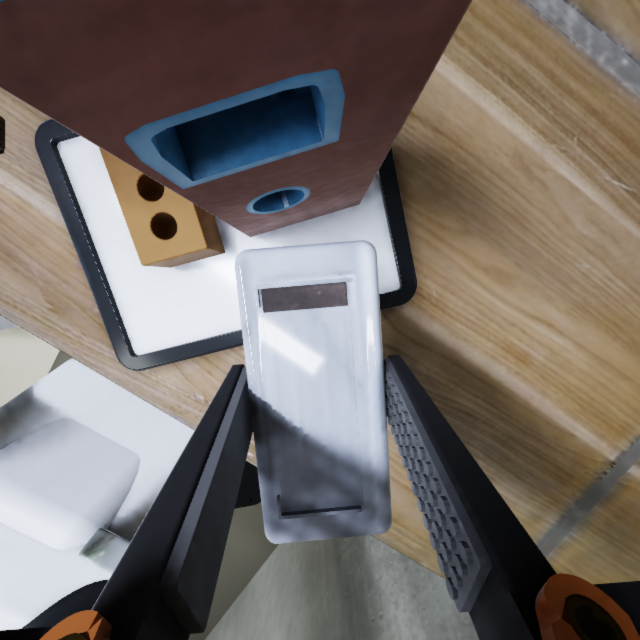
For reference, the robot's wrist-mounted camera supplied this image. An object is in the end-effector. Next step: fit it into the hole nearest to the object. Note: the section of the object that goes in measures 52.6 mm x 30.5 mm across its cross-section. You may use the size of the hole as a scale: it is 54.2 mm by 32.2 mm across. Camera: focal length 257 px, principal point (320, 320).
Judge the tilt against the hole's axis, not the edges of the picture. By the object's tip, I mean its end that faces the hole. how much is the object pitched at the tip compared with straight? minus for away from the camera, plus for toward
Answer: -3°
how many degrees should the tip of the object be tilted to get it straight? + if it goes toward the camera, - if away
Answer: +3°
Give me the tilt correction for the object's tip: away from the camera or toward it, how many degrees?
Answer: Toward the camera, 3°
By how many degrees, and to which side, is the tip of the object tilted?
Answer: 11° to the right
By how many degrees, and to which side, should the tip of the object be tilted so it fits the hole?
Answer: 11° to the left
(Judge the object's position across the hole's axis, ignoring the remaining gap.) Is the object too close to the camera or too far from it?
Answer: Too far
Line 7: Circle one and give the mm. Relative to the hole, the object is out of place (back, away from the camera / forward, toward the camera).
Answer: Back, away from the camera, 8 mm
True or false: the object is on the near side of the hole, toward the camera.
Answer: False
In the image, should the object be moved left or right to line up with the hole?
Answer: Left
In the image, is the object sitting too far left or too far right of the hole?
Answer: Right
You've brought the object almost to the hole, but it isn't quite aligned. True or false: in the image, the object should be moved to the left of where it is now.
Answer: True
